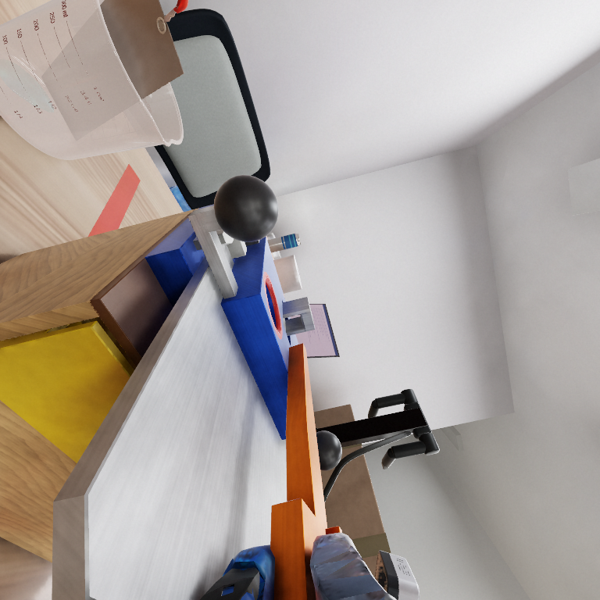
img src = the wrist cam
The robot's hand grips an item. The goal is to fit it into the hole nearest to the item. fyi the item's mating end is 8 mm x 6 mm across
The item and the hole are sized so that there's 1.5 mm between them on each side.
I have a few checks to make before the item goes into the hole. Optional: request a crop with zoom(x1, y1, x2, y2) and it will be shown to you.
zoom(240, 310, 340, 410)
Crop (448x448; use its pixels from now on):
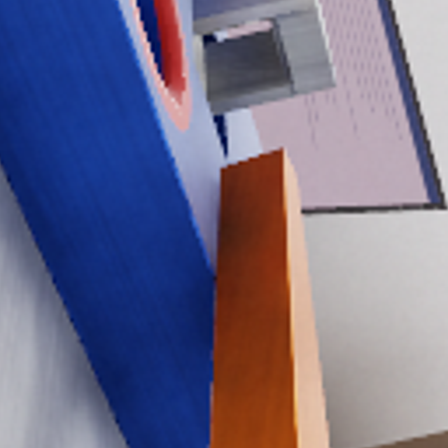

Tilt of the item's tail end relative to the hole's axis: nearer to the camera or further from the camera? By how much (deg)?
nearer, 0.3°

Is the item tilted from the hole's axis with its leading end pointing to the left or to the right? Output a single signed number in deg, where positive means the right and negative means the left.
1.0

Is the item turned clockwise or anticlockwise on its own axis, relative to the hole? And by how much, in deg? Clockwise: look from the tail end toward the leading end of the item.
anticlockwise, 7.2°

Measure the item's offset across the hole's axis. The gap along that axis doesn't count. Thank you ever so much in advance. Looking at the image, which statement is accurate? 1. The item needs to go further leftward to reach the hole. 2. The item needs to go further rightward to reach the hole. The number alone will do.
1

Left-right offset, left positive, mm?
-1.2 mm

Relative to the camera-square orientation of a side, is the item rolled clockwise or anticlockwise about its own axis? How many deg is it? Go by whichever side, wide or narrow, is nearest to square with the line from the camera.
anticlockwise, 16.8°

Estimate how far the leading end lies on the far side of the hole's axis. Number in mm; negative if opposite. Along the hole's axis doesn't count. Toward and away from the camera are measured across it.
-0.1

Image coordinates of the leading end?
(258, 171)

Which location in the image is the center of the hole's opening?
(237, 61)

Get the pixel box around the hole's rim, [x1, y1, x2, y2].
[186, 21, 287, 99]

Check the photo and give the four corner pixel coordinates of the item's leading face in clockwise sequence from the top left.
(218, 165), (282, 144), (297, 176), (234, 197)

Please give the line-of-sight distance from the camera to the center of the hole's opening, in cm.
16.3 cm

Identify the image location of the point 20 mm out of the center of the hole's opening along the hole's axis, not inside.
(246, 158)

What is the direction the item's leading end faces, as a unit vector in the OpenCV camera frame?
[-0.06, -0.50, 0.86]

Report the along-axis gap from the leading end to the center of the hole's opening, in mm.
22.7 mm

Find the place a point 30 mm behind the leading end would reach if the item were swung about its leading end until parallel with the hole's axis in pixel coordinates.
(279, 376)

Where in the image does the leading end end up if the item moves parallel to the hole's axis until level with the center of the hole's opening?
(246, 59)
